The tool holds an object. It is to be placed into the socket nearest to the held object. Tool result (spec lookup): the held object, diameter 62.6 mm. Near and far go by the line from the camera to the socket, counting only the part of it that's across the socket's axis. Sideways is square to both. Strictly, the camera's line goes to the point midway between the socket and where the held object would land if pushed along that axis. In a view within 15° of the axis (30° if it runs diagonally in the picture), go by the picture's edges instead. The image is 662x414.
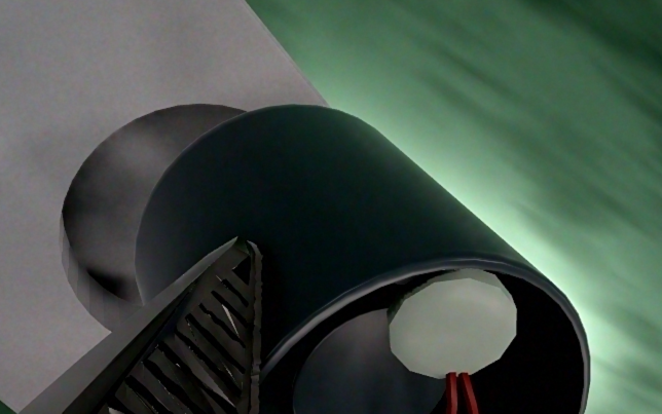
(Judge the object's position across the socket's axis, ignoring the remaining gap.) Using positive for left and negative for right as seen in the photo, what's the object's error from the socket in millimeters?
-15.9 mm
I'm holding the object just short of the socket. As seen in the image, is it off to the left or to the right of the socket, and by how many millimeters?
To the right, 15.9 mm
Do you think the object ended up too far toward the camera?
Yes
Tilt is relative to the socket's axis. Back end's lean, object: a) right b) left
a
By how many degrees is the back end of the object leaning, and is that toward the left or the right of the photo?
2°, toward the right.
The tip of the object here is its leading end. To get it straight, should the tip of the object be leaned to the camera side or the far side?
Lean it 9° to the far side.
